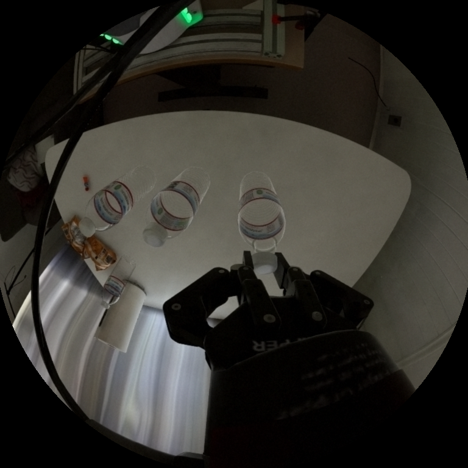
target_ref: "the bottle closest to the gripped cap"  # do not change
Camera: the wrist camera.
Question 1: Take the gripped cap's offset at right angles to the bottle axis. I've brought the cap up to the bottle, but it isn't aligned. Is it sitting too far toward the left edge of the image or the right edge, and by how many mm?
The left edge, 3.7 mm
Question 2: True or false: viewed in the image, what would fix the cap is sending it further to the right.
True
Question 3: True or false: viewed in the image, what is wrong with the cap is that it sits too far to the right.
False
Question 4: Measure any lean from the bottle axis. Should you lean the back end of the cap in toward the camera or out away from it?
toward
